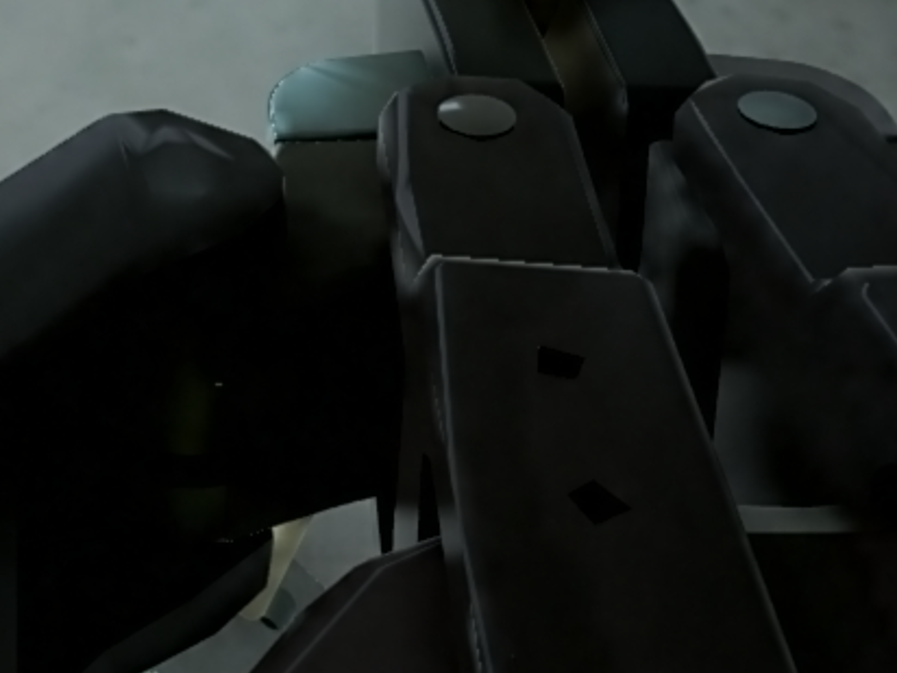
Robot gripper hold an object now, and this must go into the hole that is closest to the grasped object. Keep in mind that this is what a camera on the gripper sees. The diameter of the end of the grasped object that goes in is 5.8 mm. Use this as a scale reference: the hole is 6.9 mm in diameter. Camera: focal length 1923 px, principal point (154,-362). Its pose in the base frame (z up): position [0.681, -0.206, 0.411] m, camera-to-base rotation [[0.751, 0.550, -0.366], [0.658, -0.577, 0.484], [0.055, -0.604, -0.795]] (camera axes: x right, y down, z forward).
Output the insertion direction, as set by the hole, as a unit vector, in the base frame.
[0.00, 0.00, -1.00]
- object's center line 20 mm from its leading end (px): (261,578)
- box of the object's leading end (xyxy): [233, 585, 267, 622]
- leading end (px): (250,603)

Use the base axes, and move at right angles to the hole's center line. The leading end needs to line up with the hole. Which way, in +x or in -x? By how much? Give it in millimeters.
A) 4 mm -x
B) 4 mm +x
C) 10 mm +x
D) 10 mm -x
B
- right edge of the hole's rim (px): (296,608)

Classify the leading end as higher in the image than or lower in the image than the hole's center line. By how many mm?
0 mm

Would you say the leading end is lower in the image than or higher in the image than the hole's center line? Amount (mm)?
0 mm

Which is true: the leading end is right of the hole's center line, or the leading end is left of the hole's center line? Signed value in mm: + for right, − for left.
-5

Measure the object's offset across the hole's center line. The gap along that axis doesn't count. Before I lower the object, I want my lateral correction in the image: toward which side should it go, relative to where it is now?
The right.

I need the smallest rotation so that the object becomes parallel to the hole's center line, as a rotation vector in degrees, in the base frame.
[0, 0, 0]

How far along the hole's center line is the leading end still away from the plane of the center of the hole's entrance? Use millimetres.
Hard to tell from nearly end-on: probably 0 to 15 mm. A side view would help.
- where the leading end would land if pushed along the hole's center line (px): (247,610)
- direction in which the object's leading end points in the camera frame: [-0.05, 0.60, 0.80]

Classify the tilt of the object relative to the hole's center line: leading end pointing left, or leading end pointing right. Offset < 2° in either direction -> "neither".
neither
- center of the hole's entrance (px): (276,608)
